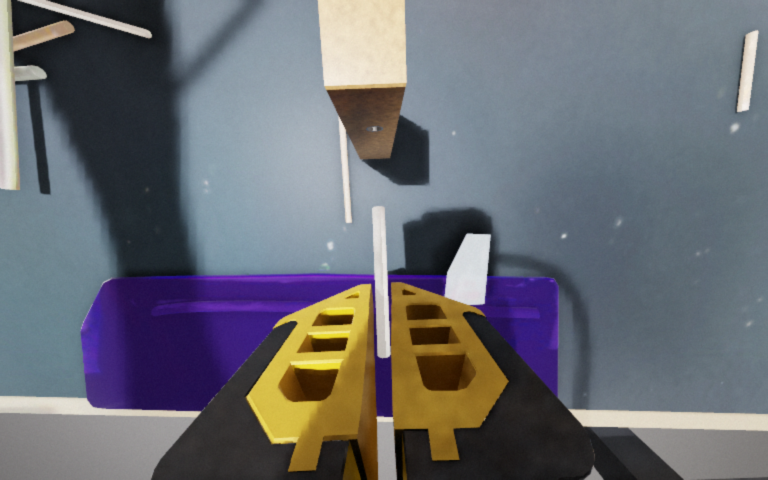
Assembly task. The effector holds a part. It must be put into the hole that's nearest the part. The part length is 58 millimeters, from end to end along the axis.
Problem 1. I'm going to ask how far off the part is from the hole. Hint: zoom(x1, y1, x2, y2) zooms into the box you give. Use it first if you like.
zoom(270, 110, 470, 310)
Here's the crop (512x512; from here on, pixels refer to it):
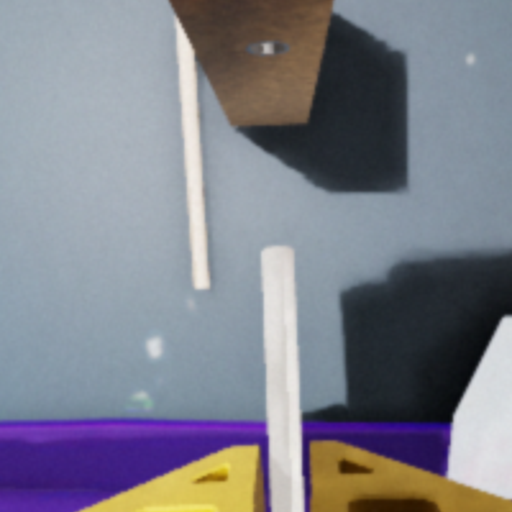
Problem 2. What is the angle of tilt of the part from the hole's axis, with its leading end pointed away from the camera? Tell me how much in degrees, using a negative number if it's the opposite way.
13
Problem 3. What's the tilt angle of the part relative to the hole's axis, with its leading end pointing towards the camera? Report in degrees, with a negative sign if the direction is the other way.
-13
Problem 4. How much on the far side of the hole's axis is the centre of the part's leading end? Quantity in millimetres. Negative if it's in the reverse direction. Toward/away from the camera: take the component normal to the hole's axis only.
-5.3
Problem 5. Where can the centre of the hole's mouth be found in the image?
(268, 48)
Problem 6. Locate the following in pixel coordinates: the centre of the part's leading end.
(277, 249)
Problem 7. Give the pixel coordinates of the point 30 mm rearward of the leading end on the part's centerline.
(284, 443)
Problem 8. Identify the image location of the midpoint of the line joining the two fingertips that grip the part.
(286, 462)
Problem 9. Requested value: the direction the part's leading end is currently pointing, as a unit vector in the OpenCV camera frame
[-0.04, -1.00, 0.07]
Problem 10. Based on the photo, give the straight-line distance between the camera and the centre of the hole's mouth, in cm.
10.5 cm
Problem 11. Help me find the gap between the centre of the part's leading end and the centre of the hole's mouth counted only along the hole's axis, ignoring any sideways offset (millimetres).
31.0 mm
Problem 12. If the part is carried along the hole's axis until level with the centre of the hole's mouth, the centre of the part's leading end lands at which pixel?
(268, 37)
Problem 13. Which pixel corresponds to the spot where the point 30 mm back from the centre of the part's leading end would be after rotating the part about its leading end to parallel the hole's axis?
(285, 433)
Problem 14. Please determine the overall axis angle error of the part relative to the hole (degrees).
13°
